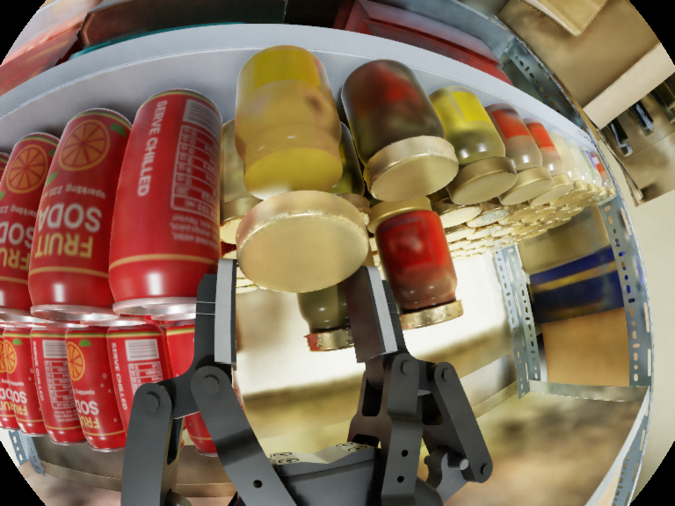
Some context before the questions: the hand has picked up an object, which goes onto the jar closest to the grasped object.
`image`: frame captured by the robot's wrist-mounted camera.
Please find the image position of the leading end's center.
[301, 239]
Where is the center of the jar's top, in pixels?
[293, 179]
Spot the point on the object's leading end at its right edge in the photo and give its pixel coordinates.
[364, 231]
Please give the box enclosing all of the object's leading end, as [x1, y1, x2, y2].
[235, 189, 364, 275]
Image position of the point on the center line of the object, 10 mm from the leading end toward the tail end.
[303, 260]
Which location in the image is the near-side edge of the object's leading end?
[294, 189]
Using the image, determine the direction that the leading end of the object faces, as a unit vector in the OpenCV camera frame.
[-0.18, -0.80, 0.58]
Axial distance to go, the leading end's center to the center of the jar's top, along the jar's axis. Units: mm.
28.0 mm
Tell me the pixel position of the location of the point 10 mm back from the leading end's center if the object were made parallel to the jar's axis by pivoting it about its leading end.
[305, 264]
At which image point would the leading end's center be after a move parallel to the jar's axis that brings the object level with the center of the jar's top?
[292, 178]
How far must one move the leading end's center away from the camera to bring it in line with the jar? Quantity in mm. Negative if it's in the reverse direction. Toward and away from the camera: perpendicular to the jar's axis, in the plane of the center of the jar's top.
+0.3
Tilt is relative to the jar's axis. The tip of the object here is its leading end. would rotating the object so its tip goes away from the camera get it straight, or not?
no
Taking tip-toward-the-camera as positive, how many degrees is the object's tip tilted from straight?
-21 degrees
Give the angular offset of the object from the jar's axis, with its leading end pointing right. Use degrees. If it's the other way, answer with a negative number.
+1
